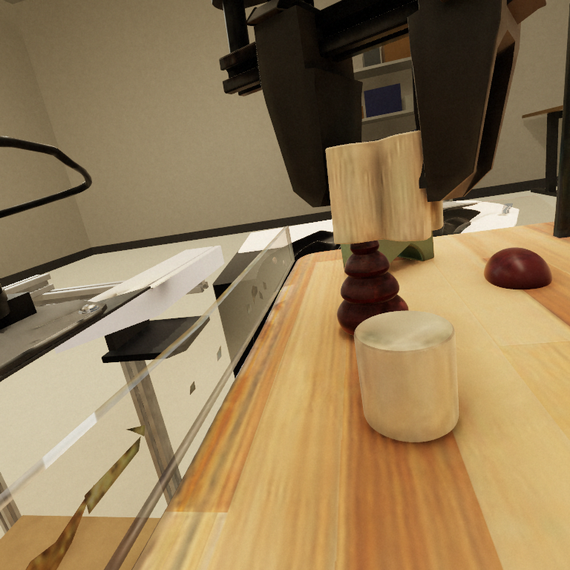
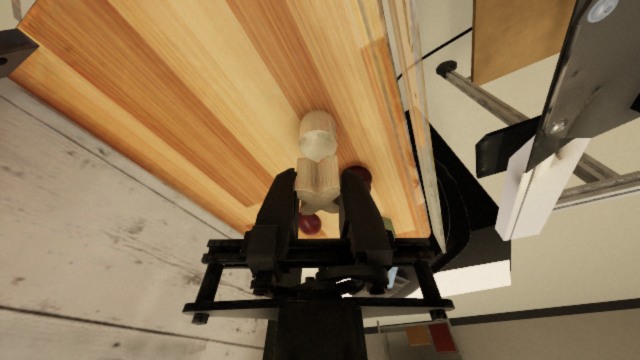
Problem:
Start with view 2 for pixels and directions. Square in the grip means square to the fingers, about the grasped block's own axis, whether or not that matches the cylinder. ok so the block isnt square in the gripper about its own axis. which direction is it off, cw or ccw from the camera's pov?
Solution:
ccw
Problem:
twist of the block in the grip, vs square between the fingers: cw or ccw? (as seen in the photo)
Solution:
ccw
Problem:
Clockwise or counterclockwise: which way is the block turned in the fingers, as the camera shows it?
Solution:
counterclockwise
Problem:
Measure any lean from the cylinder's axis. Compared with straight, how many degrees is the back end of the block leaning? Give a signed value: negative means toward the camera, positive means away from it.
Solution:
+4.2°
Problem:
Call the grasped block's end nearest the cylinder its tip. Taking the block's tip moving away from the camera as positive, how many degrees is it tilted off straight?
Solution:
-4.2°
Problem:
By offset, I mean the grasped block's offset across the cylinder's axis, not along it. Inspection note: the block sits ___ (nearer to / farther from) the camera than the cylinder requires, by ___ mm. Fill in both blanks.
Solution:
Nearer to, 2 mm
